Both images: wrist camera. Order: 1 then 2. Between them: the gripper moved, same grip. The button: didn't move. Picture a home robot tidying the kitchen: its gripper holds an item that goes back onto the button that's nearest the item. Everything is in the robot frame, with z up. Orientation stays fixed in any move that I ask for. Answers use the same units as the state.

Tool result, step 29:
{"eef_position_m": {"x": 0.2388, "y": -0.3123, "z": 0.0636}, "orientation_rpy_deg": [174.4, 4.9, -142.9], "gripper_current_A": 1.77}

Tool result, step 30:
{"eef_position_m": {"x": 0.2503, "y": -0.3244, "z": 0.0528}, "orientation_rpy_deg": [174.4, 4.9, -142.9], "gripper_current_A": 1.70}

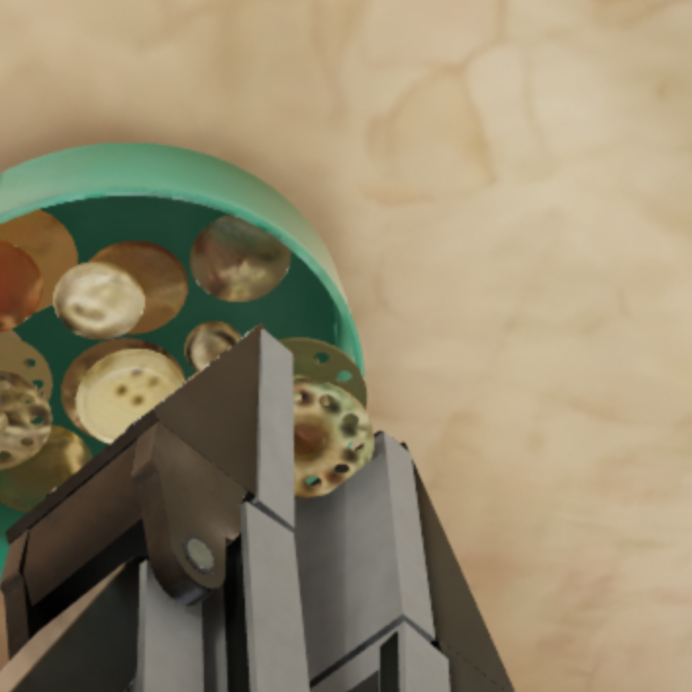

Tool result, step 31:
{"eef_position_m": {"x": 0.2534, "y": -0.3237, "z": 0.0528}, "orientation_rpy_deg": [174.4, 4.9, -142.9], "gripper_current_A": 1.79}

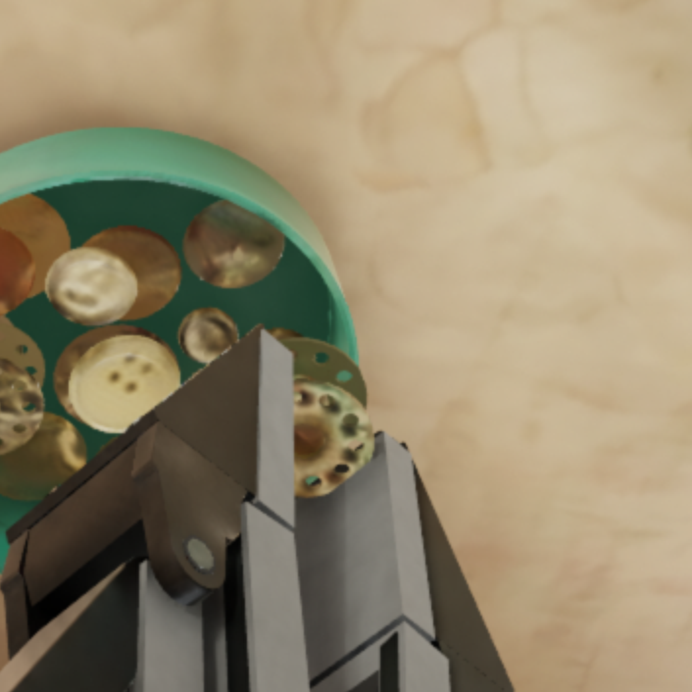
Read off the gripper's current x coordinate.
0.2534
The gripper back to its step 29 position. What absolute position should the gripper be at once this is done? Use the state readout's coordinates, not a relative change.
{"x": 0.2388, "y": -0.3123, "z": 0.0636}
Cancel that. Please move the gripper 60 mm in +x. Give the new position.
{"x": 0.3134, "y": -0.3237, "z": 0.0528}
